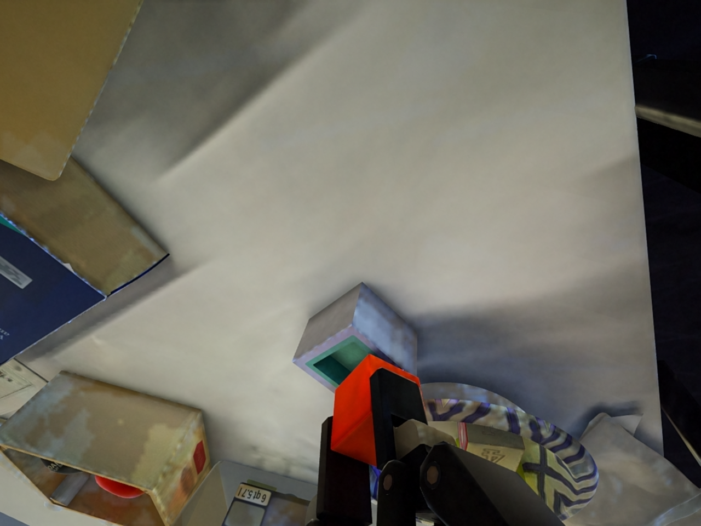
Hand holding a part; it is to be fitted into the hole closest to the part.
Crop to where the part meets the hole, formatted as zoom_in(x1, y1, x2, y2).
zoom_in(270, 280, 480, 490)
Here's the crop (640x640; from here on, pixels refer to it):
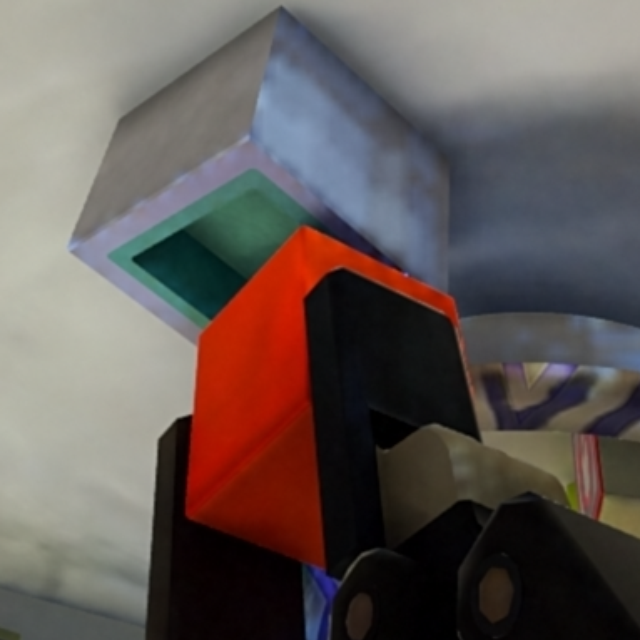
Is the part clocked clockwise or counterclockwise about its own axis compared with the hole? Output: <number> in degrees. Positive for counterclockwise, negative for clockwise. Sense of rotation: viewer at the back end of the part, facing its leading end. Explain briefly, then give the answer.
Across its leading end, its midline runs from (247, 280) to (397, 349)
Matched to the hole, that would run from (259, 269) to (385, 359)
So it's rolled about 12° counterclockwise
So: 12
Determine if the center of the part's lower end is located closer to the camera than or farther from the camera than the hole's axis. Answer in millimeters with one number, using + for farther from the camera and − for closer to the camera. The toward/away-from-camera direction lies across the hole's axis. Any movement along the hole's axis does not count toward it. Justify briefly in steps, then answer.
Leading end at (324, 315), hole at (253, 275)
Gap along the axis ≈ 6.3 mm
Pushed straight in, it lands at (328, 283)
Its miss has a component of 7.5 px closer to the camera
Scale that way ≈ 3.84 px/mm
Offset = 7.5 / 3.84 = 2.0 mm
So: -2.0
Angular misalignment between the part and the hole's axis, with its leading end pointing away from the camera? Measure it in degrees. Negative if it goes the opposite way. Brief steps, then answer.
If it were straight, the part would be seen about 54° from end-on
It's seen about 50° from end-on
Its back end leans 54 - 50 = 4° closer to the camera, so its leading end points farther from the camera
So: 4
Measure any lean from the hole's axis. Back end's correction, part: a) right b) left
b
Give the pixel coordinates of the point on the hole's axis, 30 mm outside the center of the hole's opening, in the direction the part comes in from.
(218, 449)
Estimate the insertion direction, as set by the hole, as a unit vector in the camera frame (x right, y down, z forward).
[0.18, -0.55, 0.82]
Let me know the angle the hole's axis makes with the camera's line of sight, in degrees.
53
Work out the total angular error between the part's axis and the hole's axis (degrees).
11
